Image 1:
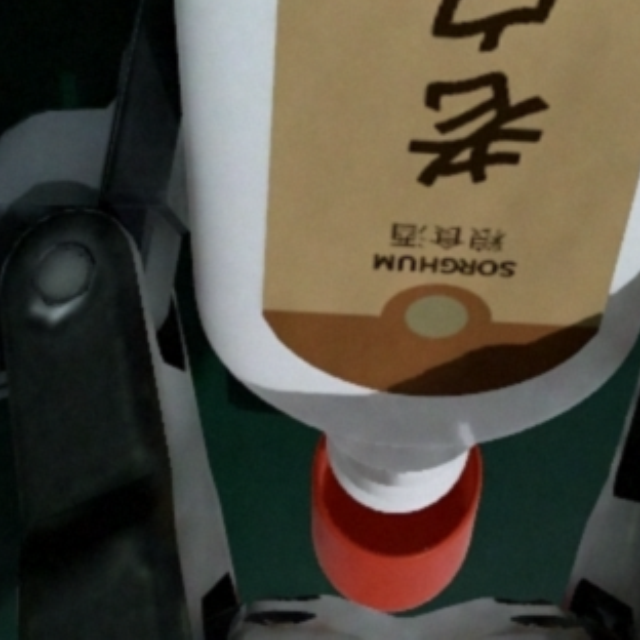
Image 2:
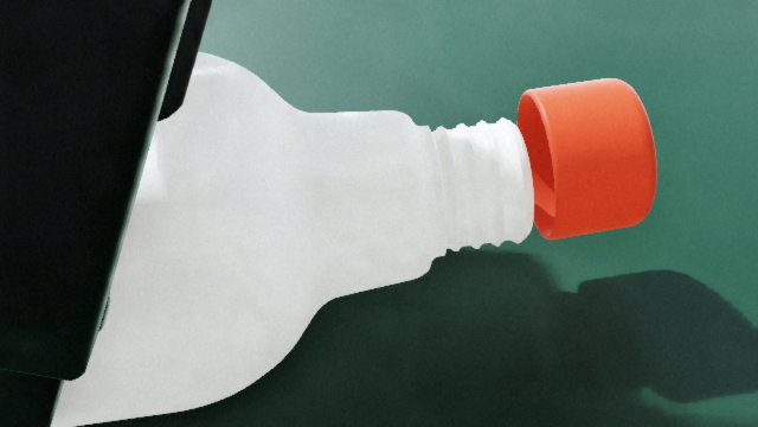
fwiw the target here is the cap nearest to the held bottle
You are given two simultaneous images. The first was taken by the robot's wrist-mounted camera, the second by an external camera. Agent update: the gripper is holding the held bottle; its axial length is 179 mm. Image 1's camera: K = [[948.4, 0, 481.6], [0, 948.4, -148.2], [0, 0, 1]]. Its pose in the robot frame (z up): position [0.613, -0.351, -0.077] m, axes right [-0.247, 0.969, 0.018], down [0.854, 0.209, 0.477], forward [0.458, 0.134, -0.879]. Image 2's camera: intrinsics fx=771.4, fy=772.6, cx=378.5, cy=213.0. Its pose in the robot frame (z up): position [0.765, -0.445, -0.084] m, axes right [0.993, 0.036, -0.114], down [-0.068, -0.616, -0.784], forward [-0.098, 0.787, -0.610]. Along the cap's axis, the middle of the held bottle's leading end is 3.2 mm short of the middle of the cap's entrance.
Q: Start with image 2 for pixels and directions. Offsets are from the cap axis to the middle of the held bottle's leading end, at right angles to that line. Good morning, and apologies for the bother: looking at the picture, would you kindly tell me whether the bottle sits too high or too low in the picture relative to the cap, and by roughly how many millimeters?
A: Too low, by 2 mm
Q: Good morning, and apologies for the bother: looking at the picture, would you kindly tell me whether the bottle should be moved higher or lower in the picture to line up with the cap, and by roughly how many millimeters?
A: Higher, by 2 mm
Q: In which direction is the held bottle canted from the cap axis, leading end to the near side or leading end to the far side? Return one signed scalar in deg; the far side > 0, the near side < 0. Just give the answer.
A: 1.0
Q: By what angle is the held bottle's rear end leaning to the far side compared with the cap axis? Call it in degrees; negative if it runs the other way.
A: -1.0
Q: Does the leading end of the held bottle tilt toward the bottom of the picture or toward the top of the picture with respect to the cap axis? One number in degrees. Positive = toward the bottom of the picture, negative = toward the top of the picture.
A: 1.4
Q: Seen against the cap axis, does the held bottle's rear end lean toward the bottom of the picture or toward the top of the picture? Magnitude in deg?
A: Up, 1.4 deg
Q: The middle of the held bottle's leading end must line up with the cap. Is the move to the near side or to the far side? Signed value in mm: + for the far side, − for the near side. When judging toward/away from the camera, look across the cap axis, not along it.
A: -1
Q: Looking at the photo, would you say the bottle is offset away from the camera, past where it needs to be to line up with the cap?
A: Yes
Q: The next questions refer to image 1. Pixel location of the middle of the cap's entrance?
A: [398, 465]
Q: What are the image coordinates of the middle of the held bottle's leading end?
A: [398, 440]
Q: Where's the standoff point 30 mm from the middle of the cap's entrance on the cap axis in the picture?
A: [410, 356]
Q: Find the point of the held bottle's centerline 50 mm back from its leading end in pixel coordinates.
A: [419, 251]
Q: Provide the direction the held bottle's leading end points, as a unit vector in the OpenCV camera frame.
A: [-0.11, 0.86, 0.50]
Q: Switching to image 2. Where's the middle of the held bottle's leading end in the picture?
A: [519, 179]
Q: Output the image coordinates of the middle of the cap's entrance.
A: [535, 165]
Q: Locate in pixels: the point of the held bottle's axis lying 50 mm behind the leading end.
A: [261, 213]
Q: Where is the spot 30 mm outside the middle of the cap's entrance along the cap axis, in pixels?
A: [380, 189]
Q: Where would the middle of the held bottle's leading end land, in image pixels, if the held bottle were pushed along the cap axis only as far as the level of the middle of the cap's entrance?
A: [535, 177]
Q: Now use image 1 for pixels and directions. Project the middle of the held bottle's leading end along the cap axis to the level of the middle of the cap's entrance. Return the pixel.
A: [396, 450]
